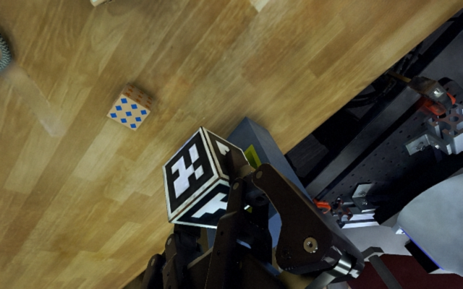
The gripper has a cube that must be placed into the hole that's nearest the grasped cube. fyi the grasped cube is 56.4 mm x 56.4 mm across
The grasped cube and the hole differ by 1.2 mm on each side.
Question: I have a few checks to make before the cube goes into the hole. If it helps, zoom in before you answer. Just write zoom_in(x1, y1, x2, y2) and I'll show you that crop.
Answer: zoom_in(180, 130, 330, 280)
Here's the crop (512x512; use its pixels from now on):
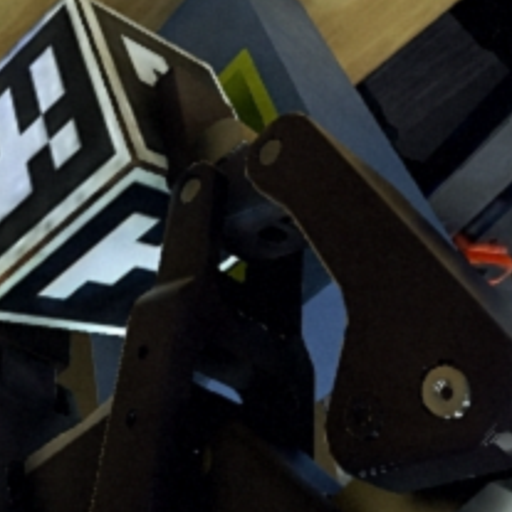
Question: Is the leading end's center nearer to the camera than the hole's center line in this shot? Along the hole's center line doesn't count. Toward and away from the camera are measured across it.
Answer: yes
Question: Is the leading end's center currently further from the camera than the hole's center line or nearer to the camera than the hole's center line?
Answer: nearer
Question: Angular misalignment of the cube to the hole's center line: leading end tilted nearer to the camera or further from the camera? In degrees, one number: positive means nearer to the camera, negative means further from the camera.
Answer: -12
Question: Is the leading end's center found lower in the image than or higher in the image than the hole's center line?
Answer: lower
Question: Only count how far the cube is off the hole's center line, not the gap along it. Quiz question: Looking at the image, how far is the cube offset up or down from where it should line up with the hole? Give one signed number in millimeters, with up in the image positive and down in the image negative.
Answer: -4.0 mm
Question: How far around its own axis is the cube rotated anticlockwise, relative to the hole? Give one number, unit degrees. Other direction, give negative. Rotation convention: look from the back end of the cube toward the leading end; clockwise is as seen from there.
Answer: 0
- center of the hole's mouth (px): (204, 191)
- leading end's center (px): (176, 195)
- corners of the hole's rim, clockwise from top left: (239, 67), (302, 207), (165, 328), (134, 179)
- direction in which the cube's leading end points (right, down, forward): [0.64, 0.37, 0.67]
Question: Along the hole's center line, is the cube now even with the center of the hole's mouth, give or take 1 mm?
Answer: no
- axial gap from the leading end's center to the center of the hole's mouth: 16.0 mm
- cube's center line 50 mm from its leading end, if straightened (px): (21, 137)
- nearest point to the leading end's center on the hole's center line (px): (164, 175)
